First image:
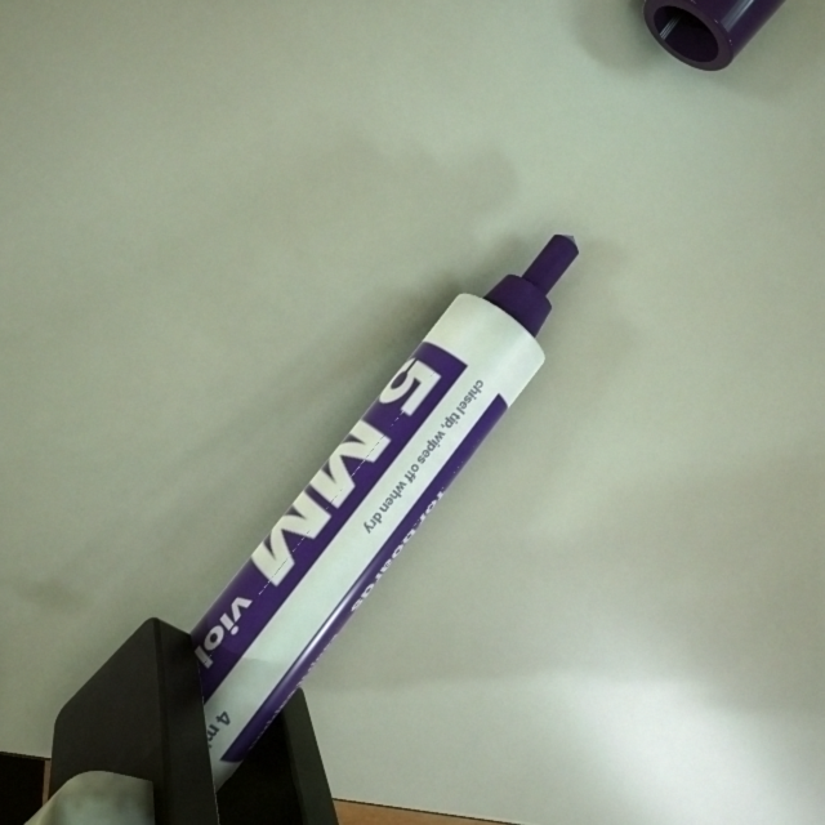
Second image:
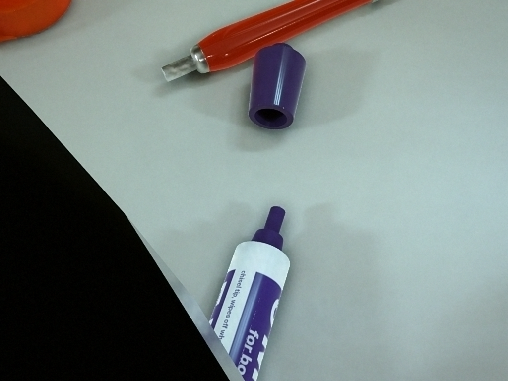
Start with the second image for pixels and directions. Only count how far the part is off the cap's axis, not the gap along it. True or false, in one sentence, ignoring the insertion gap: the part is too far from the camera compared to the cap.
True, it is too far from the camera.

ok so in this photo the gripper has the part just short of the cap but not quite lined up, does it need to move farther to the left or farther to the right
farther to the left

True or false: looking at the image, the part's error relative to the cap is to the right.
True

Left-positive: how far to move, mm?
7.4 mm

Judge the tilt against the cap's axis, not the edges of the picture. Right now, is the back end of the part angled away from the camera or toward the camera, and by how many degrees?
Toward the camera, 9 degrees

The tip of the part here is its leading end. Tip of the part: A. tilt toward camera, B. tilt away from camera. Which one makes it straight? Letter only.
A

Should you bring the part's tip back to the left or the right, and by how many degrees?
The left, 8°

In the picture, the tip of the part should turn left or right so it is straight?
left
